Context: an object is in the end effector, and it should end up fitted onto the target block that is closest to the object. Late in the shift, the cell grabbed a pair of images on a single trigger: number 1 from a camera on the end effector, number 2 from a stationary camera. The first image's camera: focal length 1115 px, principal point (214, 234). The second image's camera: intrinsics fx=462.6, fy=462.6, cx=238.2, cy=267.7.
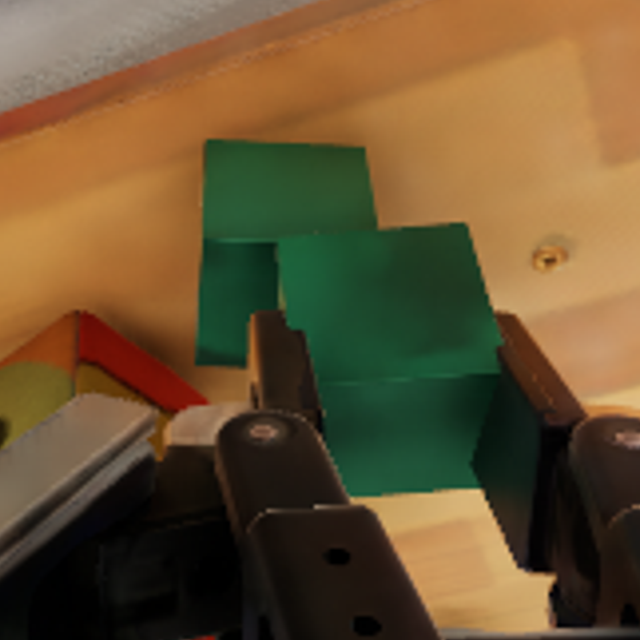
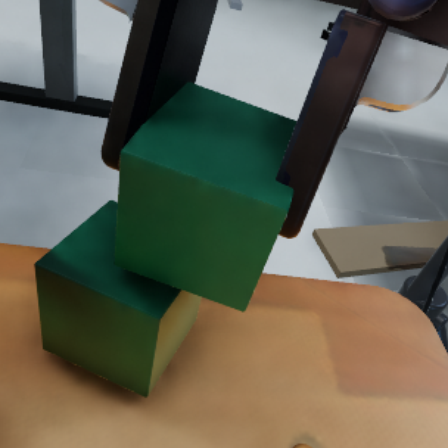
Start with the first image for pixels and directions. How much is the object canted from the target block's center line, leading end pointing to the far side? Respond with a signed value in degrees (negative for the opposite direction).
-6.7
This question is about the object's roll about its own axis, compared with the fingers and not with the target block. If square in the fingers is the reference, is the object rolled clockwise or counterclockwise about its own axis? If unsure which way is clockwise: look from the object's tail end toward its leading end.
counterclockwise
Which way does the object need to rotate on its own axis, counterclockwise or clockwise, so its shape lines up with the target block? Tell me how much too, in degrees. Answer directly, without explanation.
clockwise, 7.0°
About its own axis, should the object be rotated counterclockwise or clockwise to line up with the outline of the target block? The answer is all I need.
clockwise
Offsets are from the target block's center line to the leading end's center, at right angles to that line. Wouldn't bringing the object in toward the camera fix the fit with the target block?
No
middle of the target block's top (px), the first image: (284, 310)
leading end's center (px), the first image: (369, 291)
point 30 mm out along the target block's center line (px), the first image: (292, 448)
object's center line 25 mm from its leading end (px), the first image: (393, 418)
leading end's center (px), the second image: (200, 244)
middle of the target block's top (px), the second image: (132, 251)
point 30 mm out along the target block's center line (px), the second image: (143, 128)
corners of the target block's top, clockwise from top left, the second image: (31, 263), (110, 197), (216, 241), (159, 320)
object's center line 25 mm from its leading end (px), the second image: (222, 155)
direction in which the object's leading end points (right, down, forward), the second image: [-0.23, 0.64, 0.73]
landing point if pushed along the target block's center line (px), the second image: (198, 254)
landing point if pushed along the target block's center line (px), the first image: (367, 278)
